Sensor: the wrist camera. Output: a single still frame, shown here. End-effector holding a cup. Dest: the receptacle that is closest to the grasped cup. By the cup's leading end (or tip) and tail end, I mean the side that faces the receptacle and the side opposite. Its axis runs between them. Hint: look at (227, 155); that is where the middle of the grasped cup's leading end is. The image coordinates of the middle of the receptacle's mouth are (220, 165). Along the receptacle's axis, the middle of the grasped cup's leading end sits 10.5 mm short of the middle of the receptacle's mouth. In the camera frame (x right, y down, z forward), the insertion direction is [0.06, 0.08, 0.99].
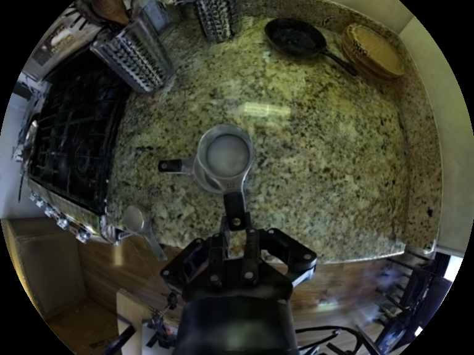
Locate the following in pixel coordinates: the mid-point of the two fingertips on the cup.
(237, 220)
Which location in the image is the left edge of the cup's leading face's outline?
(205, 155)
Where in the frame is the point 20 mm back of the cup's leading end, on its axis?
(226, 153)
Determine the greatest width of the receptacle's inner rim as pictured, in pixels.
56
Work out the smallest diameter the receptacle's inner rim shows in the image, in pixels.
54
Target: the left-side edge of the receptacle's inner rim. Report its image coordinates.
(193, 165)
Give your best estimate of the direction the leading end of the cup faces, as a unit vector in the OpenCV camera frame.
[0.04, 0.02, 1.00]
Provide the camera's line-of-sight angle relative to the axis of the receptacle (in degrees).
13
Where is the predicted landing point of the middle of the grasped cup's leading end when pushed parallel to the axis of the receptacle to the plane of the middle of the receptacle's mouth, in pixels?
(228, 156)
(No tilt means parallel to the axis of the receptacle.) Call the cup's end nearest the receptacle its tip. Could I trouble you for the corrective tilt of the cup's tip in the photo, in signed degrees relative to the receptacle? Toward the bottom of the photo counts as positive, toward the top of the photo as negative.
+3°
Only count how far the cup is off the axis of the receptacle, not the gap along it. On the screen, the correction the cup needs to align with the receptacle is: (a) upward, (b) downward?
(b) downward
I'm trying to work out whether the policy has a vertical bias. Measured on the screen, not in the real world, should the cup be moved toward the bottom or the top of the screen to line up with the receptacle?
Bottom
